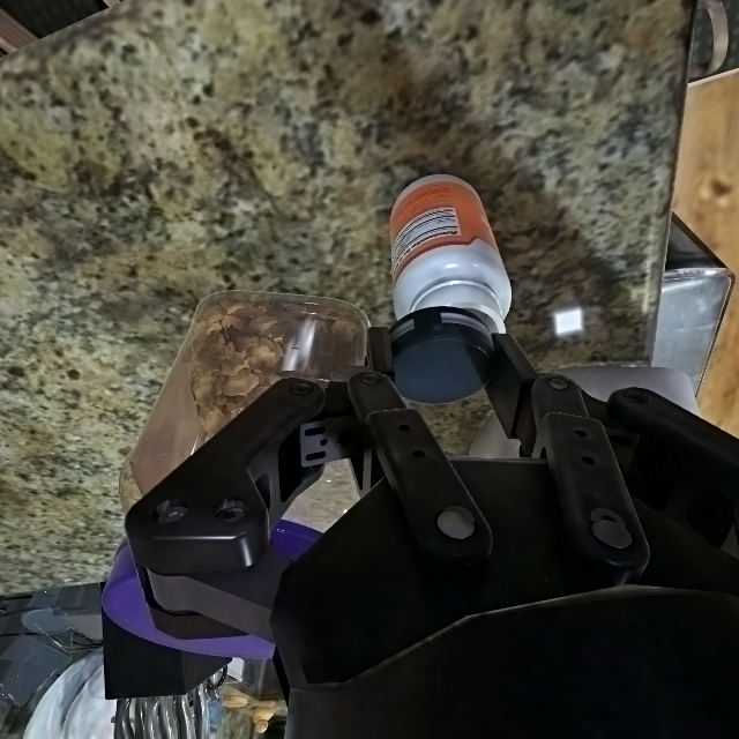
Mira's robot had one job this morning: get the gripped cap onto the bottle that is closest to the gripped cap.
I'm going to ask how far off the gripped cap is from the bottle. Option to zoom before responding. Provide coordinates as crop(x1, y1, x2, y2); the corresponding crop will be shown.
crop(300, 200, 550, 450)
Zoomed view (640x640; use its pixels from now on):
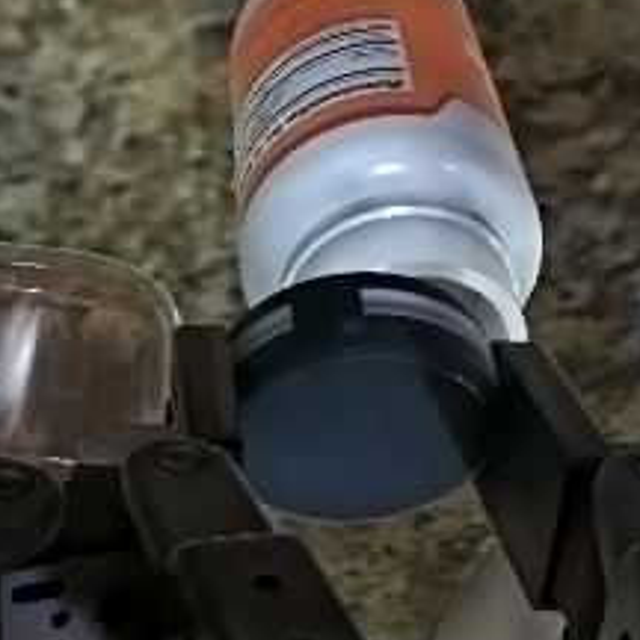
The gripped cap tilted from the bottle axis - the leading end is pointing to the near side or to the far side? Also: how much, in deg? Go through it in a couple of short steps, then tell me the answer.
If it were straight, the gripped cap would be seen about 41° from end-on
It's seen about 48° from end-on
Its rear end leans 48 - 41 = 7° to the far side, so its leading end points to the near side
Answer: Near side, 7°
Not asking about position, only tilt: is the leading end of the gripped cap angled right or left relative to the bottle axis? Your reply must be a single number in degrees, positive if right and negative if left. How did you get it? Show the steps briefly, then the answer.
Leading end at (349, 369)
10 mm back along its center line: (356, 423)
If it were straight, that would be at (356, 417)
The difference has a component of 1.0 px left
At about 7.39 px/mm, that's 1.0 / 7.39 = 0.1 mm
Its rear end leans asin(0.1 / 10) = 1° that way, so its leading end points right
Answer: 1
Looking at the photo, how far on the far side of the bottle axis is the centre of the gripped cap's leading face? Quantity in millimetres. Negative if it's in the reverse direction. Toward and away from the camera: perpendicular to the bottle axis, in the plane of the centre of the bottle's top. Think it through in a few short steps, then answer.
Leading end at (349, 369), bottle at (406, 357)
Gap along the axis ≈ 11.9 mm
Pushed straight on, it lands at (342, 317)
Its miss has a component of 49.4 px to the near side
Scale that way ≈ 5.03 px/mm
Offset = 49.4 / 5.03 = 9.8 mm
Answer: -9.8
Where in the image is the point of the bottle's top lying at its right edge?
(528, 337)
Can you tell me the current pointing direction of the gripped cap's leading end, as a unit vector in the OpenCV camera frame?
[0.00, -0.77, 0.64]
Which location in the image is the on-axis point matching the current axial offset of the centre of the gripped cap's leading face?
(416, 409)
